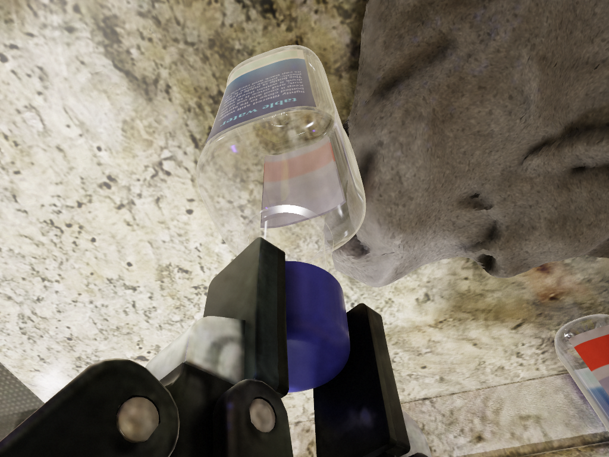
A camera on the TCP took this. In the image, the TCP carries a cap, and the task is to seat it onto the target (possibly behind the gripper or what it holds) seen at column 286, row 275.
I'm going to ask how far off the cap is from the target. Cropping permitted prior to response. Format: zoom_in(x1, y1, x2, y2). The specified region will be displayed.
zoom_in(160, 180, 390, 410)
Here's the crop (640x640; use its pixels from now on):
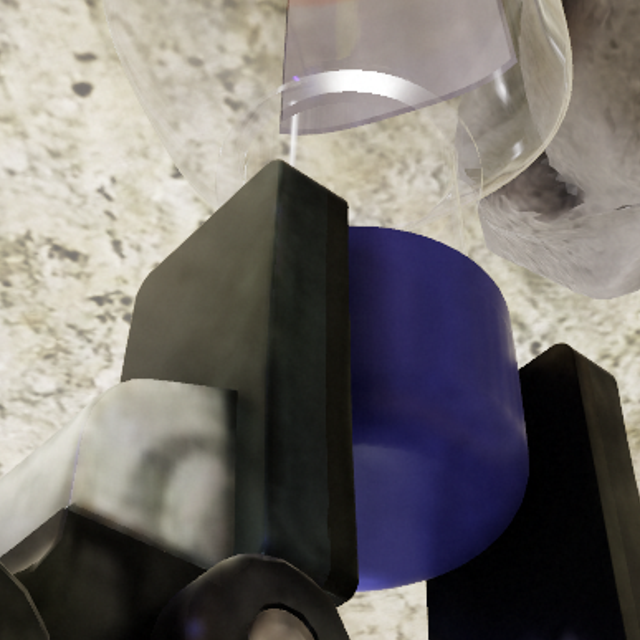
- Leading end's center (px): [352, 337]
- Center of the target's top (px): [351, 267]
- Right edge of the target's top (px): [469, 264]
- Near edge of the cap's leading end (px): [350, 222]
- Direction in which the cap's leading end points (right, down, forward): [-0.05, -0.63, 0.77]
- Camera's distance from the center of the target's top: 12.5 cm
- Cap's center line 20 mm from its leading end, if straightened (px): [355, 507]
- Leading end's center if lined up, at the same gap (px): [353, 351]
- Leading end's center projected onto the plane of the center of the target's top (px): [351, 254]
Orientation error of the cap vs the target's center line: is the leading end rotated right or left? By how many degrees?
0°
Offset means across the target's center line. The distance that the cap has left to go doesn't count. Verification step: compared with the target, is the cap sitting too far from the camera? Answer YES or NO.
NO
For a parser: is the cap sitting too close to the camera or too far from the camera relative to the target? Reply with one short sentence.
It is too close to the camera.
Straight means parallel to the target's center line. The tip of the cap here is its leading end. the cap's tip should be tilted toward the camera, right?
no
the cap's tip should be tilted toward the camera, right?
no
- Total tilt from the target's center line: 5°
